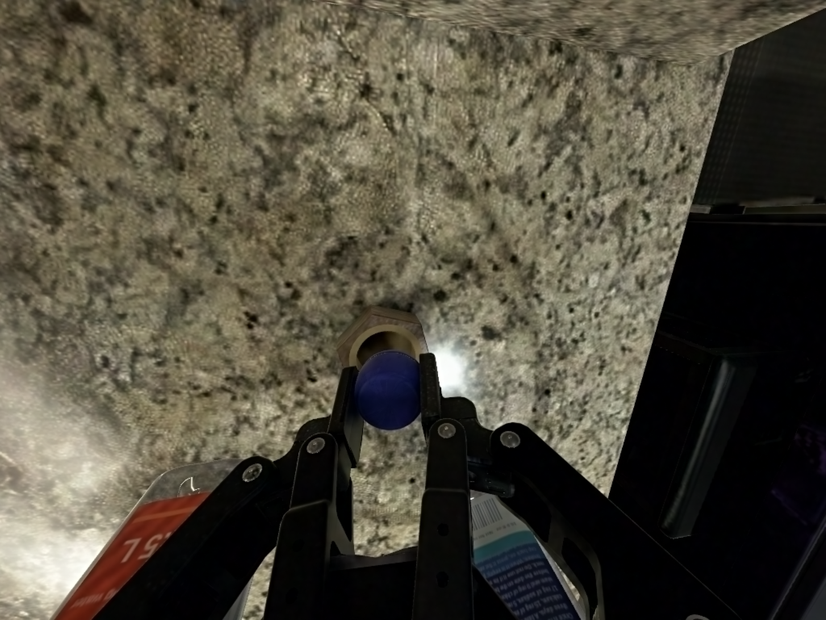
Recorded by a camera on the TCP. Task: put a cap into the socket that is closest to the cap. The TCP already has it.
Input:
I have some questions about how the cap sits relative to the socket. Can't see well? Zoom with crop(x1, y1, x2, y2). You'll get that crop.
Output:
crop(310, 280, 470, 440)
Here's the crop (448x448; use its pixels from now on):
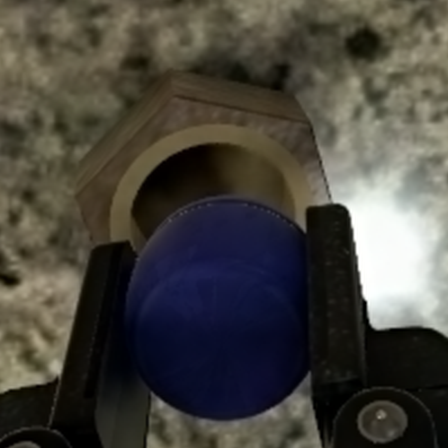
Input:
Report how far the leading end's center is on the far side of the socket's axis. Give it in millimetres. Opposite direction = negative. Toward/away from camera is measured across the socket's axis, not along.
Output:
-1.4
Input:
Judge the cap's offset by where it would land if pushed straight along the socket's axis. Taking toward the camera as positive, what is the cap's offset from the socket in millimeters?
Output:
1.4 mm
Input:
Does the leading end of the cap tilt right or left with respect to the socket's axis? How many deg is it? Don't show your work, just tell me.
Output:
right, 9.8 deg
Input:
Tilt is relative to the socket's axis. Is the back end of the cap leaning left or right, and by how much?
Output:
Left, 9.8°
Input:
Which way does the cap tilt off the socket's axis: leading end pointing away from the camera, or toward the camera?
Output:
away
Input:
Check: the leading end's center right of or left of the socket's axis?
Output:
right
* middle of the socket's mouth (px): (214, 221)
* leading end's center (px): (231, 274)
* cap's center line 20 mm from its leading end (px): (222, 339)
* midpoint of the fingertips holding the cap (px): (229, 269)
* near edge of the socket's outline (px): (197, 145)
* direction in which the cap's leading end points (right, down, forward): [0.00, -0.26, 0.97]
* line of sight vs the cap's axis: 27.8 deg
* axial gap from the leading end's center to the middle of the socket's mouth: 24.0 mm
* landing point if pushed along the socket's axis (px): (217, 214)
